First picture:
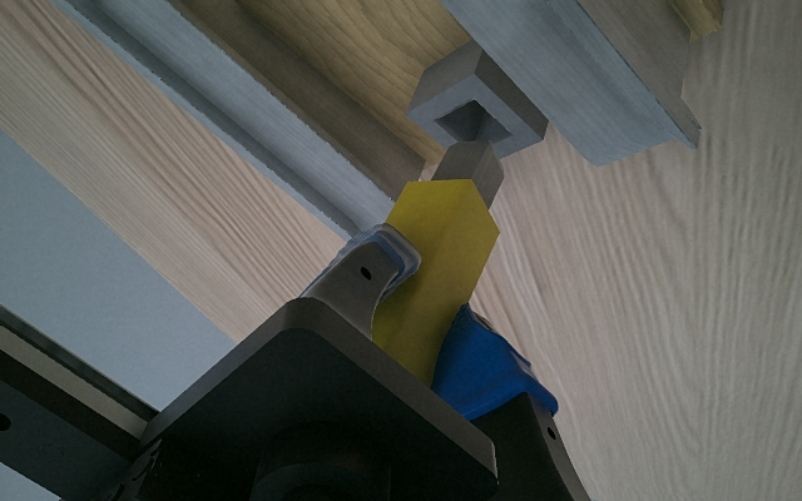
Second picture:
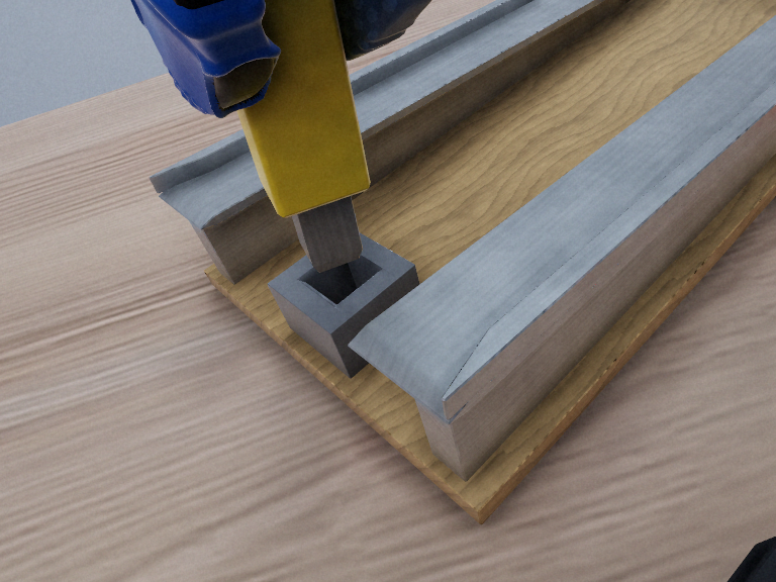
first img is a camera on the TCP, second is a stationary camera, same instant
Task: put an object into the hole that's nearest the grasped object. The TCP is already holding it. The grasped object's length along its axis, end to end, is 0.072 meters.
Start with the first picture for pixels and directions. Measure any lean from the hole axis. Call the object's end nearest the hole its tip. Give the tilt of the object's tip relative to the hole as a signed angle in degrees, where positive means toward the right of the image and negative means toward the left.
+7°
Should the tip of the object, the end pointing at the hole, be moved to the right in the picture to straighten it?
No
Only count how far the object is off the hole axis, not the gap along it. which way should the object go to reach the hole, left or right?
left
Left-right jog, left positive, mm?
4 mm
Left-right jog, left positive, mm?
4 mm
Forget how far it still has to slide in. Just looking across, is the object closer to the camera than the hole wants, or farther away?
closer
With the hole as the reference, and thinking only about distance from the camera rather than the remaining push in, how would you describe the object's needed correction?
Further from the camera
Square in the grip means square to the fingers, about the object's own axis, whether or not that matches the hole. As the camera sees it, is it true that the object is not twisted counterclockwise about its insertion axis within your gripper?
Yes
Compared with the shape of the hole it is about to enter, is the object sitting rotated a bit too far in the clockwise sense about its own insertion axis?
Yes
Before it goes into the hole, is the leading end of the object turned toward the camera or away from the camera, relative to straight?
away
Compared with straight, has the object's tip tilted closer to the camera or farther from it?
Farther from the camera.
